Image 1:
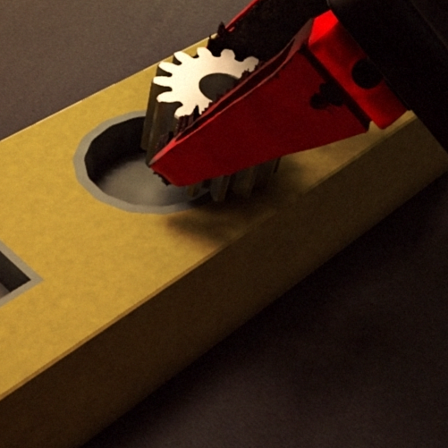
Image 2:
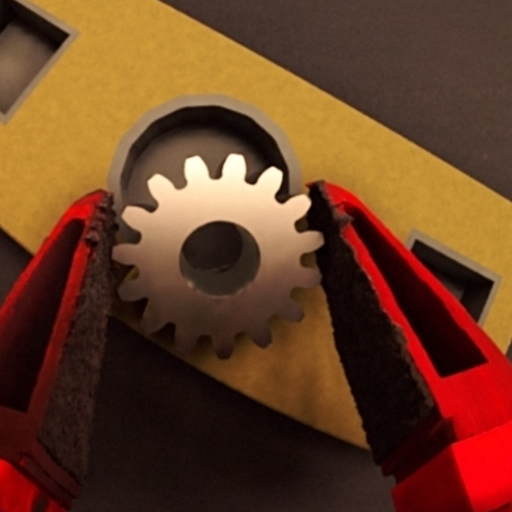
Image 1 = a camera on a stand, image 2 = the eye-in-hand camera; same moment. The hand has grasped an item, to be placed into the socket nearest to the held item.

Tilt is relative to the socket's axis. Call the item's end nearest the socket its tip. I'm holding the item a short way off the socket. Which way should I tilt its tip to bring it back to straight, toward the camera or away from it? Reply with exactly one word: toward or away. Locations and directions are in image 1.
toward

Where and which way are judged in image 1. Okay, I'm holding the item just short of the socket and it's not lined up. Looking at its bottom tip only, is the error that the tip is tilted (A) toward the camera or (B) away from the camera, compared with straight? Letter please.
B

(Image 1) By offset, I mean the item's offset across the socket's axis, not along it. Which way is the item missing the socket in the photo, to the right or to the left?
It's missing it to the right.

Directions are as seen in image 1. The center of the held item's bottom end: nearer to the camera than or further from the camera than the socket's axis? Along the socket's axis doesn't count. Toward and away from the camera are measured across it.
nearer

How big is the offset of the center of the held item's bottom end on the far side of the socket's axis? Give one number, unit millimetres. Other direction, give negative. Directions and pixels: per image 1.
-2
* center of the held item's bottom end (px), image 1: [209, 154]
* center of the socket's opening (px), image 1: [156, 157]
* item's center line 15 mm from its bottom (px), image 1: [218, 116]
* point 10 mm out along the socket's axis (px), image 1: [156, 132]
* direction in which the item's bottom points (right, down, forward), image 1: [-0.15, 0.76, 0.63]
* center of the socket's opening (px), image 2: [205, 184]
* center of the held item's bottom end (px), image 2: [212, 245]
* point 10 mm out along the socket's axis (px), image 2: [207, 177]
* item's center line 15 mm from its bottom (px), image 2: [216, 253]
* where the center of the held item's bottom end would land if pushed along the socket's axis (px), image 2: [211, 245]
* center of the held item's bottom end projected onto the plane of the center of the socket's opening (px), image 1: [208, 163]
